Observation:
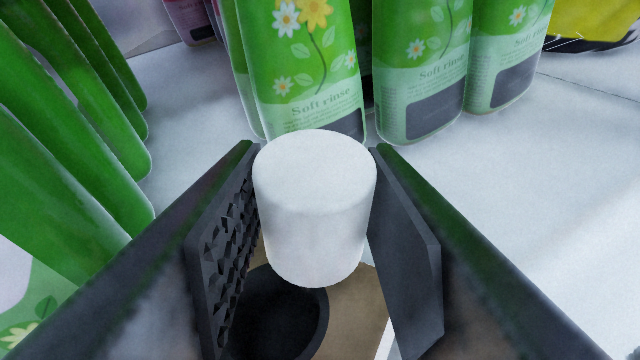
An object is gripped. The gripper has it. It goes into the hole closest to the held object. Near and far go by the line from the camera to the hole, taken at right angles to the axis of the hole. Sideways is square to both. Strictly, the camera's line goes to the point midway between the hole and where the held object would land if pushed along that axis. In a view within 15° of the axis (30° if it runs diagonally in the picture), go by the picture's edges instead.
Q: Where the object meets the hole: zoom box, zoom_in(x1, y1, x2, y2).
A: zoom_in(80, 30, 410, 360)
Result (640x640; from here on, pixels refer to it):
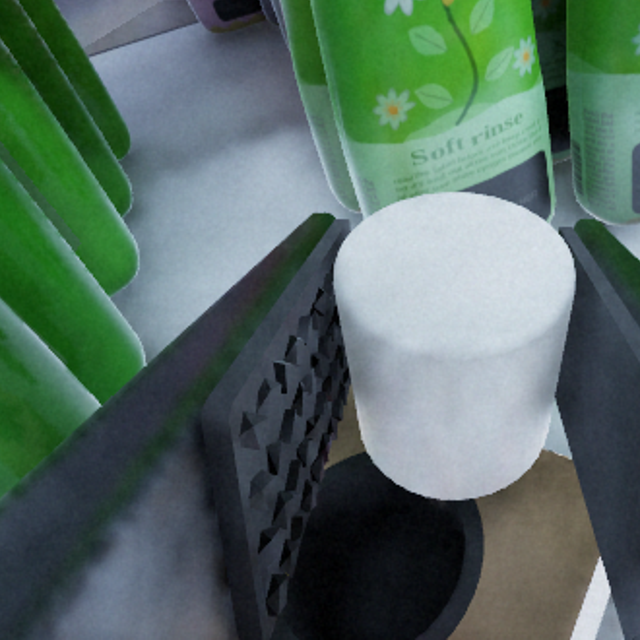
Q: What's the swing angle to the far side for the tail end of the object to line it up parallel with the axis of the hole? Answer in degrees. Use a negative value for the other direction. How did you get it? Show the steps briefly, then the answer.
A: Bottom at (454, 413)
30 mm back along its center line: (454, 280)
If it were straight, that would be at (412, 279)
The difference has a component of 16.4 px to the near side
At about 5.24 px/mm, that's 16.4 / 5.24 = 3.1 mm
Its tail end leans asin(3.1 / 30) = 6° that way, so its bottom points to the far side
So: 6
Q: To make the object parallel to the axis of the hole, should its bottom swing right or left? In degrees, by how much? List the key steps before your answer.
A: Bottom at (454, 413)
30 mm back along its center line: (454, 280)
If it were straight, that would be at (412, 279)
The difference has a component of 35.3 px right
At about 7.67 px/mm, that's 35.3 / 7.67 = 4.6 mm
Its tail end leans asin(4.6 / 30) = 9° that way, so its bottom points left
So: Right, 9°
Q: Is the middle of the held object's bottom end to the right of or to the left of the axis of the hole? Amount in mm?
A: Right, 21.8 mm
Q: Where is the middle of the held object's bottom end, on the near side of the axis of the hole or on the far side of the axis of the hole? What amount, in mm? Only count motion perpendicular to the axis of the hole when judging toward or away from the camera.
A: Far side, 5.3 mm
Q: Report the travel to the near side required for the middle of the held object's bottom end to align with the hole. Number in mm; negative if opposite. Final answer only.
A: 5.3
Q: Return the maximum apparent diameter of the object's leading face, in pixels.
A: 188 px
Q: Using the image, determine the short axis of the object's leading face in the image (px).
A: 160 px
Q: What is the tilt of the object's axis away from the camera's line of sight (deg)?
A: 33°
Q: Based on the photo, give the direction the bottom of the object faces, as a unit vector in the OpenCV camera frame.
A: [-0.01, 0.72, 0.70]
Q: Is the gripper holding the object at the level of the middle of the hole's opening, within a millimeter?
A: No
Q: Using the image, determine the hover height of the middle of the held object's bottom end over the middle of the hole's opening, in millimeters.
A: 15.9 mm
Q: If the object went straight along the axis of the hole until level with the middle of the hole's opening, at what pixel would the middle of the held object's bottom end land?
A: (470, 463)
